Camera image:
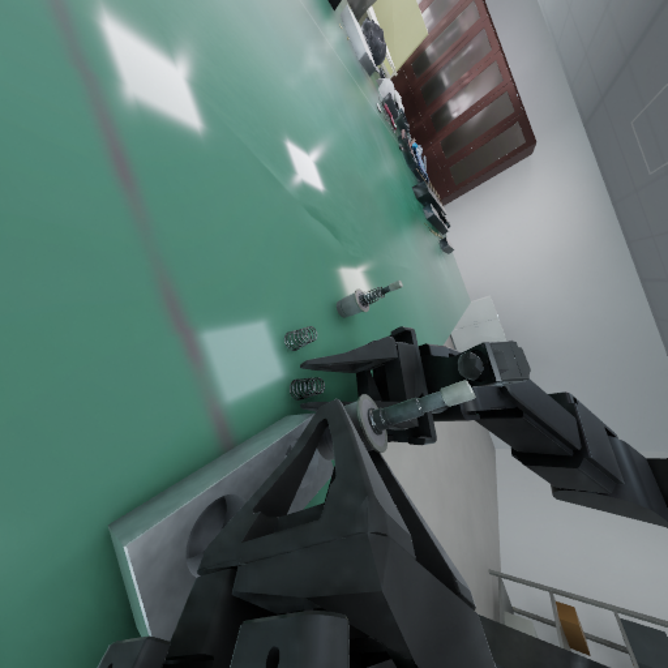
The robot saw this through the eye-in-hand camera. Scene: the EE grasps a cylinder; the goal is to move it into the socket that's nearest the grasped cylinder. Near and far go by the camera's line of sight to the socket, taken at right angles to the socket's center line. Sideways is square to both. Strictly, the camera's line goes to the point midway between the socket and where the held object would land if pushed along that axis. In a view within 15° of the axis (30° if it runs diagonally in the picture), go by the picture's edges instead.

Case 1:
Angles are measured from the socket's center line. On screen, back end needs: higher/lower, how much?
Lower, 14°

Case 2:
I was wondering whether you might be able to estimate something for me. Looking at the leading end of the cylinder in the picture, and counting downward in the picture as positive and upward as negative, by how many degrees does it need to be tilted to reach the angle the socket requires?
-14°

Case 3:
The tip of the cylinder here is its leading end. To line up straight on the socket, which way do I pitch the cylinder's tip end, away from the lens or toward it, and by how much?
Away from the lens, 7°
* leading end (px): (326, 437)
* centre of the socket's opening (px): (302, 461)
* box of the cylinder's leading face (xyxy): [313, 417, 337, 460]
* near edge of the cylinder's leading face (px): (313, 435)
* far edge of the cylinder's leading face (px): (337, 439)
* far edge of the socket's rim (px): (318, 461)
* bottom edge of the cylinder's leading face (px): (329, 460)
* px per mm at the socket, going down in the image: 1.8
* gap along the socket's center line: 23.4 mm
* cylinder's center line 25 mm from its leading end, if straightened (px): (360, 437)
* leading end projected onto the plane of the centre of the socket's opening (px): (299, 437)
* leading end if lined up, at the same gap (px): (329, 463)
